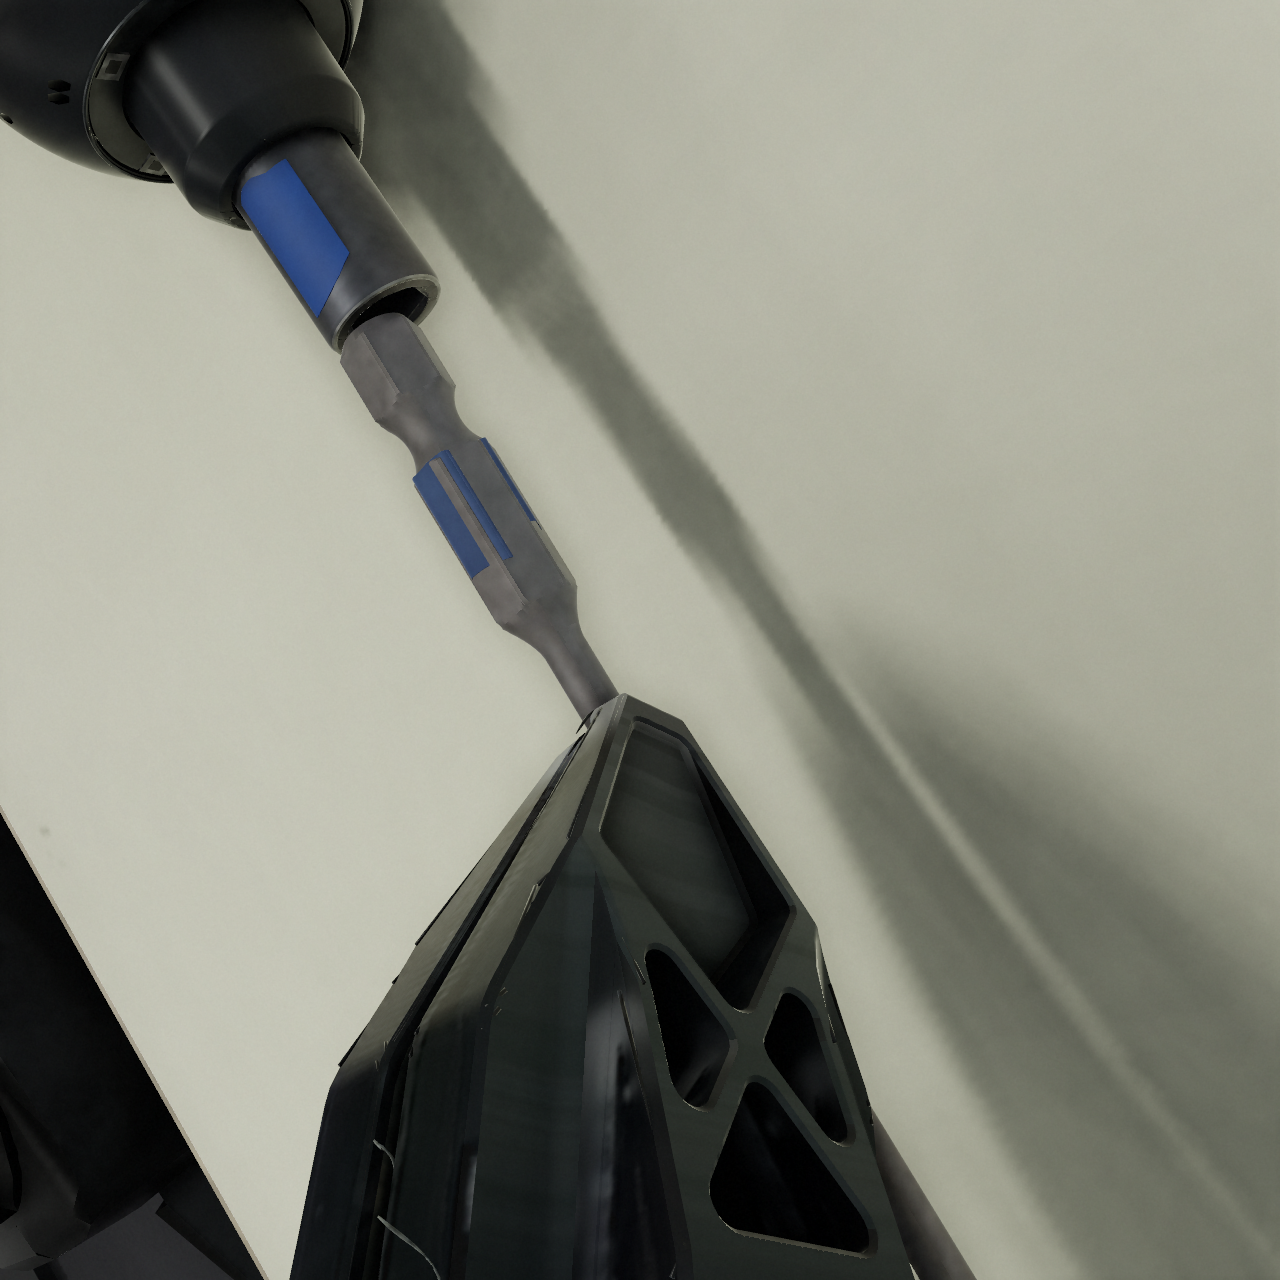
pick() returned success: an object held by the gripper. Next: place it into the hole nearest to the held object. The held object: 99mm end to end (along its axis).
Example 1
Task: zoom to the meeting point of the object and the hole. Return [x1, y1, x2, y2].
[280, 220, 740, 680]
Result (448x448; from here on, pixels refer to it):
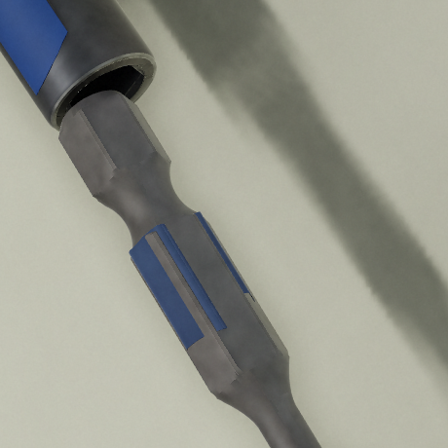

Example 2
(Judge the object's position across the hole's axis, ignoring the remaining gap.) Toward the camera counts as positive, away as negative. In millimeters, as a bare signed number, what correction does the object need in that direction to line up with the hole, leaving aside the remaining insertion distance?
-2

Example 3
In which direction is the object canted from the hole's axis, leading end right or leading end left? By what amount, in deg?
2.6° right

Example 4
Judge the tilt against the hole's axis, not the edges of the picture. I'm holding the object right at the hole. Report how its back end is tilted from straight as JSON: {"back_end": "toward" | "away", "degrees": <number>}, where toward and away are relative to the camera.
{"back_end": "toward", "degrees": 2.7}

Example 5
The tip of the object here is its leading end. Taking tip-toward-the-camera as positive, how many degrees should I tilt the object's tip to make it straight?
2.7 degrees
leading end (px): (91, 111)
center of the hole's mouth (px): (106, 95)
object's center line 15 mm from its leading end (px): (184, 264)
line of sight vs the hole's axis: 66.6°
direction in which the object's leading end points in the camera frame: [-0.52, -0.84, 0.13]
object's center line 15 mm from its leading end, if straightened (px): (193, 261)
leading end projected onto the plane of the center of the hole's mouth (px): (83, 99)
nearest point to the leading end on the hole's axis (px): (113, 106)
